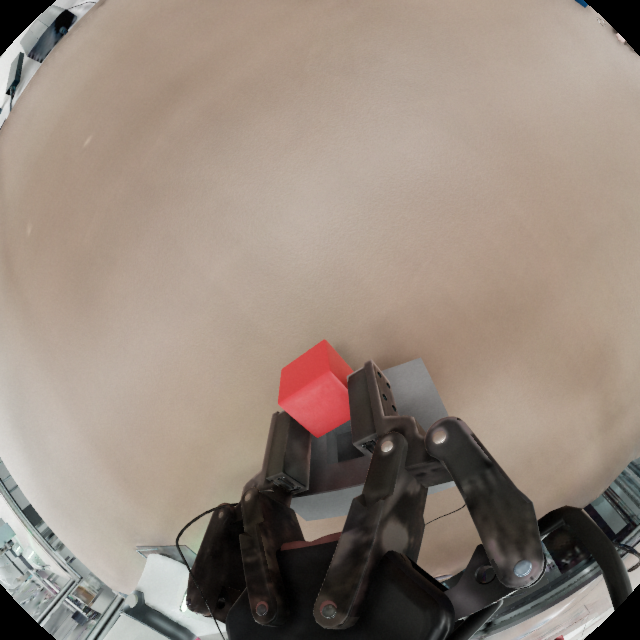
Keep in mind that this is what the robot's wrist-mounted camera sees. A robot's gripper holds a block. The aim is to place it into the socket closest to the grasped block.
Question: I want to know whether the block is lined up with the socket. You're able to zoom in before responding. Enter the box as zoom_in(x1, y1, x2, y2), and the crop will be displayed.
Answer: zoom_in(260, 350, 420, 510)
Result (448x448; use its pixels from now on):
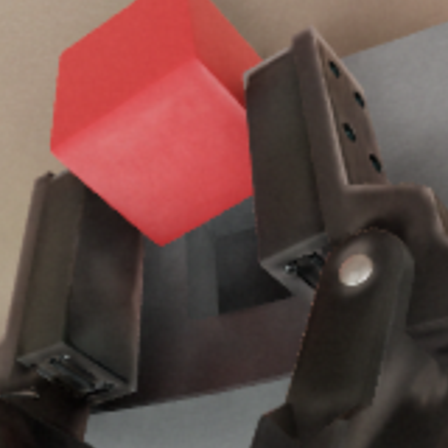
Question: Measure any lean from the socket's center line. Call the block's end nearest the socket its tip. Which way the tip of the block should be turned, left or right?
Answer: It should be turned to the left.
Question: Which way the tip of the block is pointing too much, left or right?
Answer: It points too much to the right.
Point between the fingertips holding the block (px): [190, 136]
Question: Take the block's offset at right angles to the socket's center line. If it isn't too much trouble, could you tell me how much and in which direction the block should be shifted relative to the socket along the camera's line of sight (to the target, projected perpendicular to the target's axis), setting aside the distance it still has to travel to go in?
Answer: 16 mm toward the camera
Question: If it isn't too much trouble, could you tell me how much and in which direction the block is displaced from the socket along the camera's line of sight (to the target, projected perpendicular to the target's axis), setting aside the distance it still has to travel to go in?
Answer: 16 mm away from the camera
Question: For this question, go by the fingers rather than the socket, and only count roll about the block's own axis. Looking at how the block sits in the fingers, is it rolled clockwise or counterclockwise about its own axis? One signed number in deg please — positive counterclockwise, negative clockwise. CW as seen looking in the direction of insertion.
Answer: 6
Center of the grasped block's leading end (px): [219, 156]
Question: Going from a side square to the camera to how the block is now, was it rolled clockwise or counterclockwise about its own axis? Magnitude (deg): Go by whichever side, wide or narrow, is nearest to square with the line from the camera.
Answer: Clockwise, 22°
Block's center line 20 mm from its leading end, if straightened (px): [187, 93]
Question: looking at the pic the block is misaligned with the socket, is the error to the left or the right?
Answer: to the left
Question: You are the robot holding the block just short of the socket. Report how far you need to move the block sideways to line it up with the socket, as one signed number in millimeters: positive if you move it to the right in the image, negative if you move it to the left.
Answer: +3 mm
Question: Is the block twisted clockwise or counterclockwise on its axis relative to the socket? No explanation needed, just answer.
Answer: Counterclockwise
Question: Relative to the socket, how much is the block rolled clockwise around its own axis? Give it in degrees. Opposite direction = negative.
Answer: -5
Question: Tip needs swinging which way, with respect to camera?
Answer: Away from the camera.
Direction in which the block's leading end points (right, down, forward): [0.61, 0.72, 0.34]
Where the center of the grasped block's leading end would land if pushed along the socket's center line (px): [234, 184]
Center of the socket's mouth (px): [269, 228]
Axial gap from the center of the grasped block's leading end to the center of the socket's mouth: 10 mm
